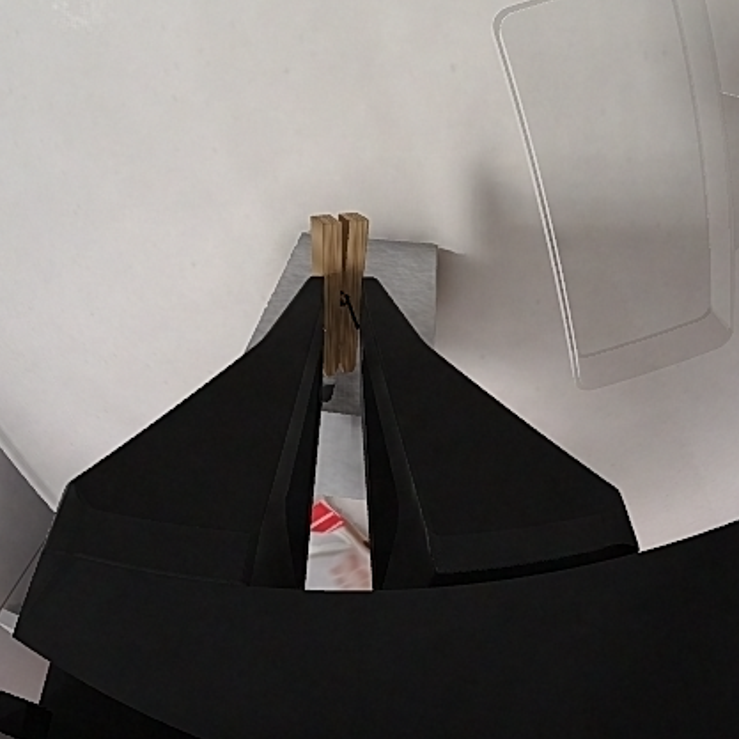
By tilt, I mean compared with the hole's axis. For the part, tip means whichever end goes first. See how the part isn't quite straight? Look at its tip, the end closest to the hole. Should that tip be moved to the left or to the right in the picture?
Right

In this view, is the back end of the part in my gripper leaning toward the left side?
No

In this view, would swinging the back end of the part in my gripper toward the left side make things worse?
No

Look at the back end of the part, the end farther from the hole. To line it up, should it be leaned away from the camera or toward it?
Toward it

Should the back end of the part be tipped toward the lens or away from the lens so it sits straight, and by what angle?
Toward the lens, 11°

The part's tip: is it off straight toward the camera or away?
Toward, by 11°.

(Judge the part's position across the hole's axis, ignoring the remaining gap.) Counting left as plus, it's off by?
-5.1 mm

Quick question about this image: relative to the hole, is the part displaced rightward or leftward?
It's displaced rightward.

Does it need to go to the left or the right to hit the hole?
left

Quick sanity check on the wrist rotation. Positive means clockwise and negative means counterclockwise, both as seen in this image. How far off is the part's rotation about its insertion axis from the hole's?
-32°

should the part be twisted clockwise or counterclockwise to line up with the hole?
clockwise

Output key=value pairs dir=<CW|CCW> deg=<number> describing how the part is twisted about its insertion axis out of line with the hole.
dir=CCW deg=32

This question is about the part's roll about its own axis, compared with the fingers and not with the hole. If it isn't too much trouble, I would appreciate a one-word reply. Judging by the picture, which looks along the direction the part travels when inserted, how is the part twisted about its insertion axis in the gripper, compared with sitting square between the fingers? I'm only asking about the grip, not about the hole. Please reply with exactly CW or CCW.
CCW
